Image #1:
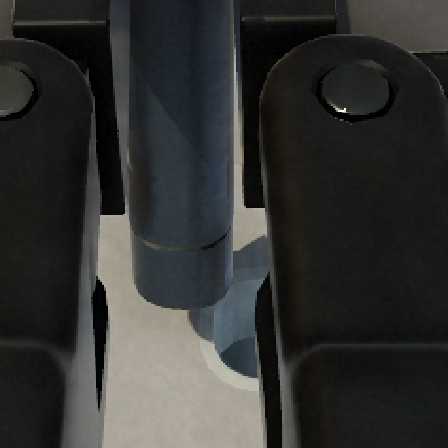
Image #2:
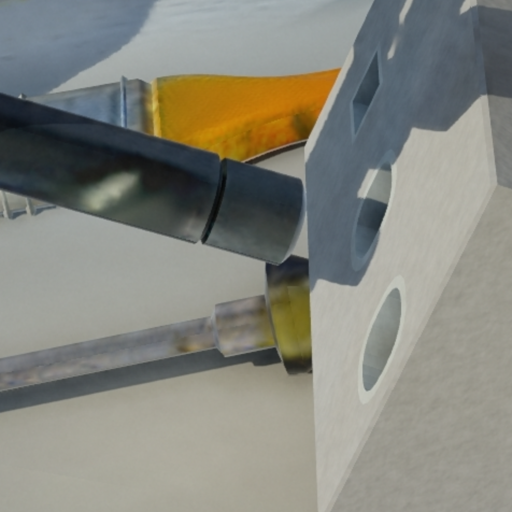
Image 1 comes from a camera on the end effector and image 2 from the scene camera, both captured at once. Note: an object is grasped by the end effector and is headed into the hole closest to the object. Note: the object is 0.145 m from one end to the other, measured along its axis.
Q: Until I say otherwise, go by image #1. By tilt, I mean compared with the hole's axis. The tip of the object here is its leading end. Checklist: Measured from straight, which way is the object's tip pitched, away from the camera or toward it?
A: The tip is pitched 3° toward the camera.

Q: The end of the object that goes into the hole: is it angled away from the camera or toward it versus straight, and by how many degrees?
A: Toward the camera, 3°

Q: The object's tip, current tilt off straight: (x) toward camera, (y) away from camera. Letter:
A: x

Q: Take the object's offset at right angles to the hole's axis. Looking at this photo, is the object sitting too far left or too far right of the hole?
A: It's sitting too far left.

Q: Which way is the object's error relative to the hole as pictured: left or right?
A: Left
